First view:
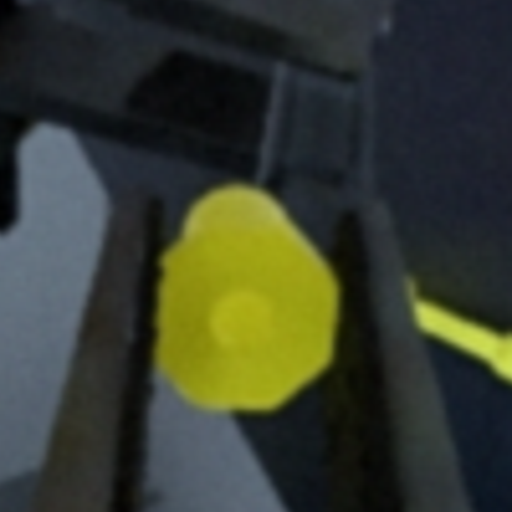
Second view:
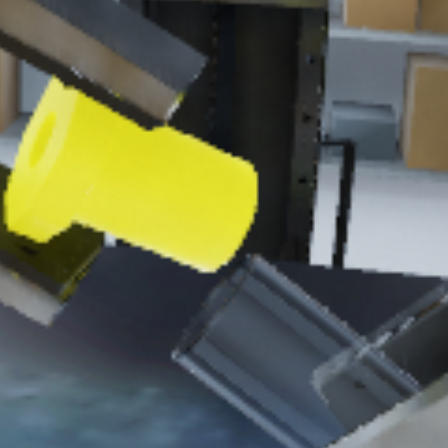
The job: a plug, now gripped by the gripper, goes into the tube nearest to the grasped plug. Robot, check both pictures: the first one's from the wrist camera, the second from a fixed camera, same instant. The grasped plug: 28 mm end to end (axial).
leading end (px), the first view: (236, 236)
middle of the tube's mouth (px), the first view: (312, 214)
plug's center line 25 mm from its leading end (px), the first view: (242, 309)
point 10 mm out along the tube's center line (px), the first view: (308, 260)
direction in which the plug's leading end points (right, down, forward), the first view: [-0.10, -0.13, 0.99]
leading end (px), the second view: (227, 217)
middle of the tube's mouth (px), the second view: (212, 304)
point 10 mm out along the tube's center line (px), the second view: (156, 261)
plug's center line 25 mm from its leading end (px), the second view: (65, 149)
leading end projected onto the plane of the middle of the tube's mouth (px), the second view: (261, 244)
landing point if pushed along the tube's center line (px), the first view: (241, 210)

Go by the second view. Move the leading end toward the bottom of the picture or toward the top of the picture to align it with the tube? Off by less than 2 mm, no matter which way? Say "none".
down

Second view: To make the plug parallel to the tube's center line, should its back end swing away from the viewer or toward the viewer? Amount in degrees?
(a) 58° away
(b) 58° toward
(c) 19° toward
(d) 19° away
d

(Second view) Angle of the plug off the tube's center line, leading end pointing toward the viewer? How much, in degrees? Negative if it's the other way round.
-19

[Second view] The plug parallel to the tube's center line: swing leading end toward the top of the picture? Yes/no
no

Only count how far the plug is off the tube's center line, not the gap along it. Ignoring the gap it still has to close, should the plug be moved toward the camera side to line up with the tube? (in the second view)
No

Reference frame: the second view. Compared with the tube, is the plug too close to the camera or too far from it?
Too close
